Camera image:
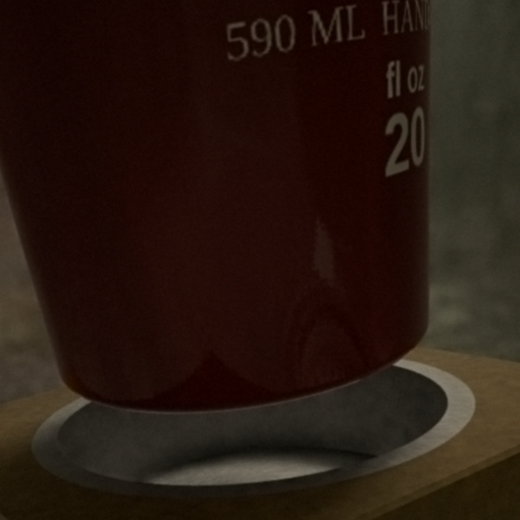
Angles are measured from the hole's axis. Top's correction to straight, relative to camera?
4° away from the camera.
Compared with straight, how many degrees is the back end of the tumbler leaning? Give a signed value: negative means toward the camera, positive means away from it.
-4°
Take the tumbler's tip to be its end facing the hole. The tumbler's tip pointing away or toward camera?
away
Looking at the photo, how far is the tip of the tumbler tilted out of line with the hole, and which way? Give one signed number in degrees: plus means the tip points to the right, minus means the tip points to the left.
2°
